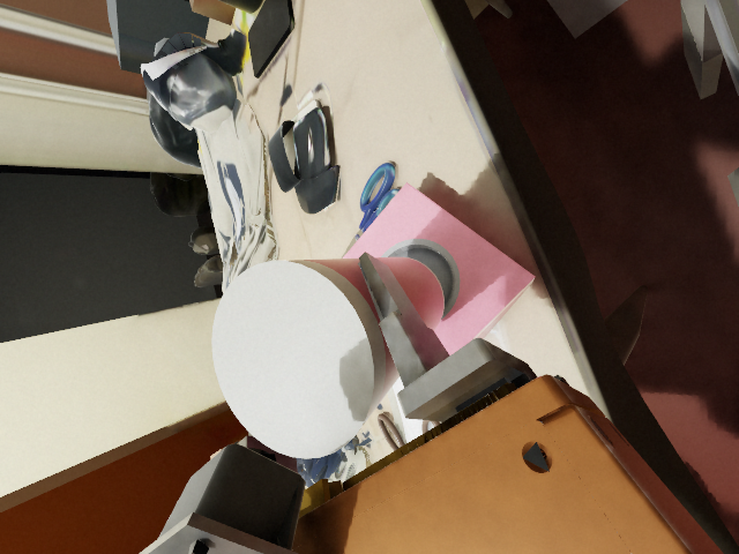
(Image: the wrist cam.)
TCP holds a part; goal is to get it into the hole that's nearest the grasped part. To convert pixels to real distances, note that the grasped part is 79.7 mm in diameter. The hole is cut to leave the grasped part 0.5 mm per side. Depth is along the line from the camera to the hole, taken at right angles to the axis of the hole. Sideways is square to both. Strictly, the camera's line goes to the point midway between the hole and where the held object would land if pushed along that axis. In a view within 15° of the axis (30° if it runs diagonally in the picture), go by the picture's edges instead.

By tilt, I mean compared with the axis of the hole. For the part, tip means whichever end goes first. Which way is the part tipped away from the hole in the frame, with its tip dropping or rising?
rising

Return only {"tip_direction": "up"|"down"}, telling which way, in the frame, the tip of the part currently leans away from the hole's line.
{"tip_direction": "up"}

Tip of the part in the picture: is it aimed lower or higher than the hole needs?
higher

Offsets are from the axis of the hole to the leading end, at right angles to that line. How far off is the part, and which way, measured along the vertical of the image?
20.8 mm toward the bottom

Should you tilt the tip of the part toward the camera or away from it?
toward

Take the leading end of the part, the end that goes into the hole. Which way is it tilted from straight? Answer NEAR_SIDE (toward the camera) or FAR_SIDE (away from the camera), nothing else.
FAR_SIDE
